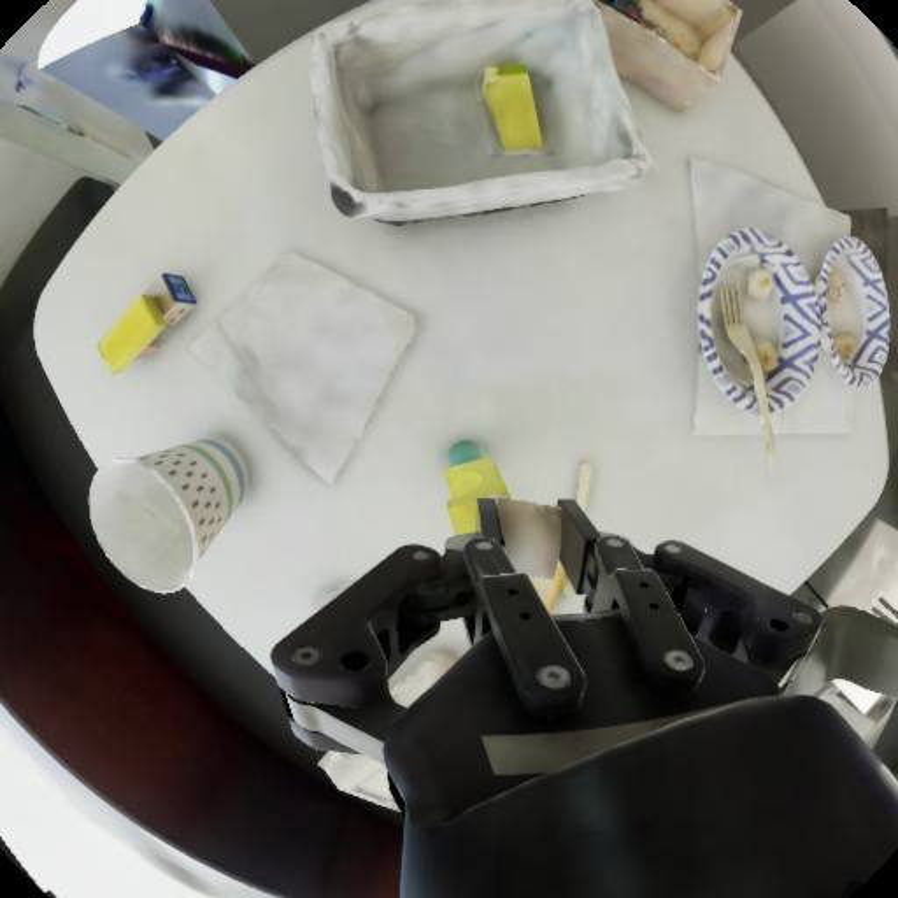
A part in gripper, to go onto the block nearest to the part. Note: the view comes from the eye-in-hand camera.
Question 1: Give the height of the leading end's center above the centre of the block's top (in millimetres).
8.1 mm
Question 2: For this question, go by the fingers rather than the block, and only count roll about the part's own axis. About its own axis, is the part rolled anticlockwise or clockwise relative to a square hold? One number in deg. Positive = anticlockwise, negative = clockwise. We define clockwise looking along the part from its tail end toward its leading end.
-10
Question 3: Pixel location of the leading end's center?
(514, 530)
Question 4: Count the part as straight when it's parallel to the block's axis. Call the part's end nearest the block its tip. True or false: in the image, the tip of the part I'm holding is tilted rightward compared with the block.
False
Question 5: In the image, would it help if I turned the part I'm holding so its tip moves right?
Yes
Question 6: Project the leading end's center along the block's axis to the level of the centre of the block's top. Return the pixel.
(511, 523)
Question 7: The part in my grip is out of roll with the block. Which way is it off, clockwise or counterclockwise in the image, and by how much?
Clockwise, by 27°.
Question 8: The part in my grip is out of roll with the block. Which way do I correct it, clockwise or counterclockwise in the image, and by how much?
Counterclockwise, by 27°.
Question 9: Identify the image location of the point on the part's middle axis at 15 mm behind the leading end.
(520, 535)
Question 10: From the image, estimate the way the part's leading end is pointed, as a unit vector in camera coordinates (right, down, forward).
[-0.02, 0.07, 1.00]
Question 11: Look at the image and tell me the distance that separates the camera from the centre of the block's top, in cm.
19.4 cm
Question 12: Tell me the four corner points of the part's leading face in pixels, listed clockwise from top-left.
(489, 493), (550, 505), (538, 565), (477, 555)
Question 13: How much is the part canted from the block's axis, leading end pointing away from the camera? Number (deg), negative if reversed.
18
